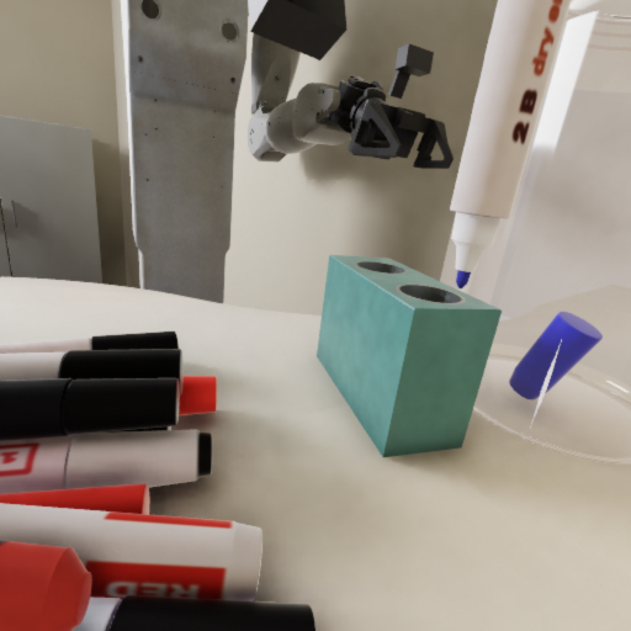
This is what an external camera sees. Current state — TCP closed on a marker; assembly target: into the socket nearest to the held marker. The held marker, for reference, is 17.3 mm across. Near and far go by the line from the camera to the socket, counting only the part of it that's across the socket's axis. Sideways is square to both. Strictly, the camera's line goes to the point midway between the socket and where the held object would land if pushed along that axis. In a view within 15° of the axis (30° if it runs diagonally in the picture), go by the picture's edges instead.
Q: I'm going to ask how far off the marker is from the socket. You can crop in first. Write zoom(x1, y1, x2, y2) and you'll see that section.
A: zoom(330, 50, 620, 340)
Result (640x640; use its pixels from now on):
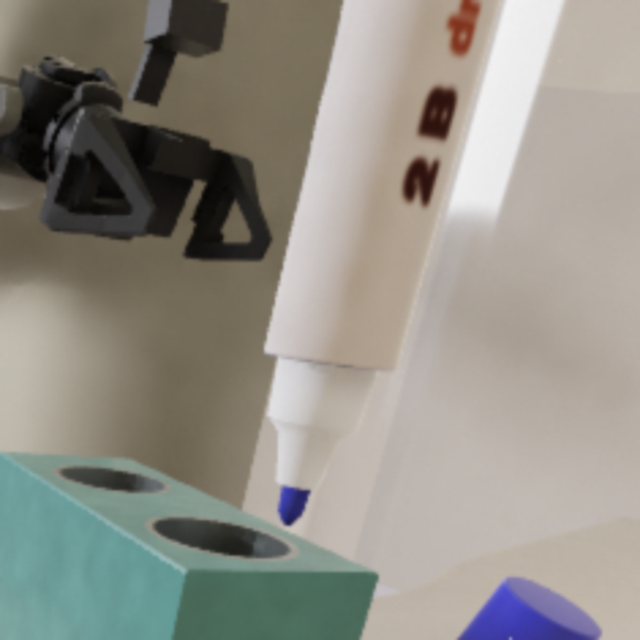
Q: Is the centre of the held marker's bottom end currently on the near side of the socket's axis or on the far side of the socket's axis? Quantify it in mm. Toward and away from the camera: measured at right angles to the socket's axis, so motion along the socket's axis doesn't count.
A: 8.2 mm to the near side
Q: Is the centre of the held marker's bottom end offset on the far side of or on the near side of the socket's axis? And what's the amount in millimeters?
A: 8.2 mm to the near side
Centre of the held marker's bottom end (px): (286,525)
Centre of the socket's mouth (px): (220,536)
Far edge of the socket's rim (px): (225,522)
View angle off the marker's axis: 79 degrees
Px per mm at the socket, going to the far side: 1.5
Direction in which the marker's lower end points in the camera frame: [-0.12, 0.94, 0.33]
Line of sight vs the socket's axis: 77 degrees
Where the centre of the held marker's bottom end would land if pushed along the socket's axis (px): (277,561)
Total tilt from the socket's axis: 0 degrees
